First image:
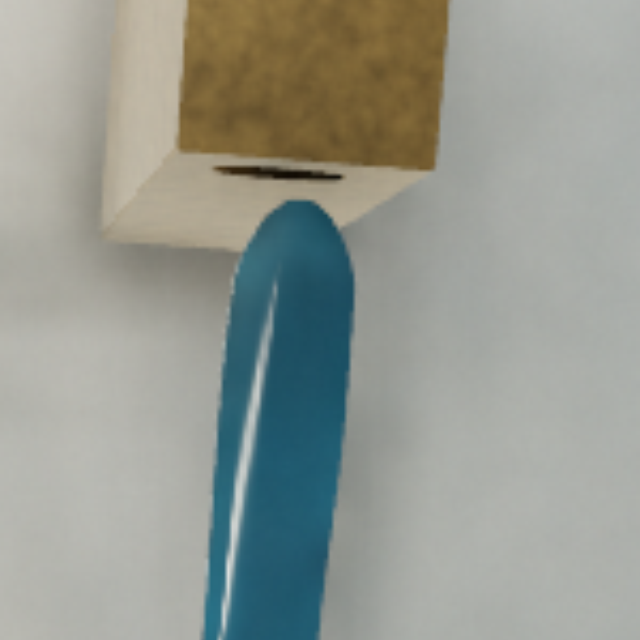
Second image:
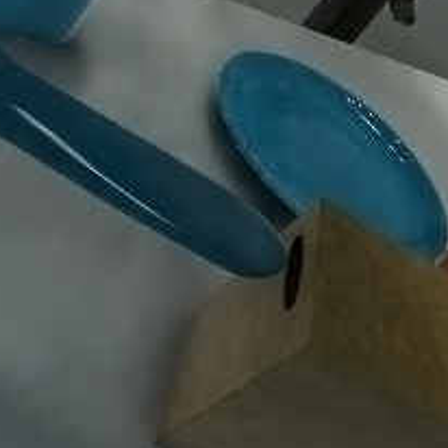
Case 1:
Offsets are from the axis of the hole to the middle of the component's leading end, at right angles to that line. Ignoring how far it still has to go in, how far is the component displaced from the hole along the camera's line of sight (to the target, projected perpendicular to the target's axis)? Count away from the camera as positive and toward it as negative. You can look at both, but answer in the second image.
-3 mm
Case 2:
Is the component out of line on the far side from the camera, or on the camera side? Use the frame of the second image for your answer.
On the camera side, 3 mm.
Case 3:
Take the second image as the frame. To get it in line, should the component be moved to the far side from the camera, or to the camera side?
To the far side from the camera, 3 mm.
